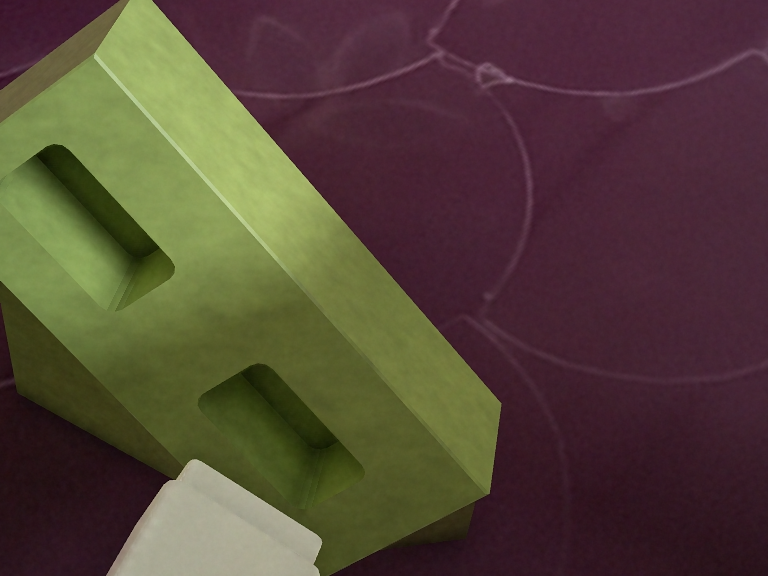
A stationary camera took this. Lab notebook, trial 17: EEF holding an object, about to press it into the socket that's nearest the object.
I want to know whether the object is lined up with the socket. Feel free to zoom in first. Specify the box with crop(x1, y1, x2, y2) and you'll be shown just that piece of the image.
crop(80, 166, 490, 576)
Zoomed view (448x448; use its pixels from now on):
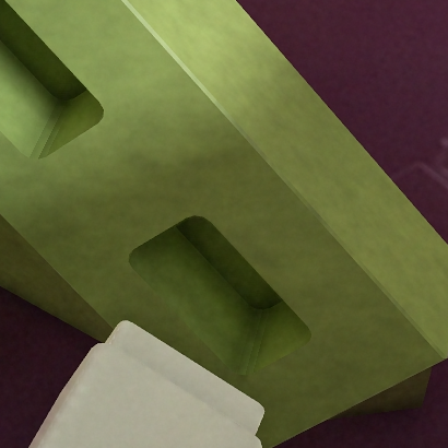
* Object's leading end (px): (177, 388)
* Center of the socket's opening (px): (220, 297)
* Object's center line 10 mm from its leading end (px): (161, 419)
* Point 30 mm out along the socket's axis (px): (192, 390)
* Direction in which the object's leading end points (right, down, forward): [0.23, -0.48, 0.85]
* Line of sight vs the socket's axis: 40°

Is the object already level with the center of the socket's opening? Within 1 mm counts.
No
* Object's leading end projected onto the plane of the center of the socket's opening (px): (208, 289)

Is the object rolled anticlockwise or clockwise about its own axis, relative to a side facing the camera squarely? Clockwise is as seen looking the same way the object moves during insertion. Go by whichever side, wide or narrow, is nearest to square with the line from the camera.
Clockwise

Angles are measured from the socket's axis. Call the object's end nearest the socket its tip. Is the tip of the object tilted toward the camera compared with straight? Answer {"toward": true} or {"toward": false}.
{"toward": false}

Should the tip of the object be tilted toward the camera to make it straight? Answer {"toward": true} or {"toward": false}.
{"toward": true}

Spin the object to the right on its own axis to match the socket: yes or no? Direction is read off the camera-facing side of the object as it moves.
Yes

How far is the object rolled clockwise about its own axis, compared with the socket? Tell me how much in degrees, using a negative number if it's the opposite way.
-21

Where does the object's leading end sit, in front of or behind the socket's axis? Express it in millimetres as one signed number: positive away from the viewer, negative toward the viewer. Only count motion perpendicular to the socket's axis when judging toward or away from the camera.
-1

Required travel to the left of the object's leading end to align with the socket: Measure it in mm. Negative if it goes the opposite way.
-3

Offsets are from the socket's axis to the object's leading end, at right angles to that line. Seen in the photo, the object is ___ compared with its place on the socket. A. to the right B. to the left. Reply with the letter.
B

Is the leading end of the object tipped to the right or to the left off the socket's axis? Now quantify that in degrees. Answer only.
Right, 6°

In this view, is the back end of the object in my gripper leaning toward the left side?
Yes
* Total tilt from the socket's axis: 6°
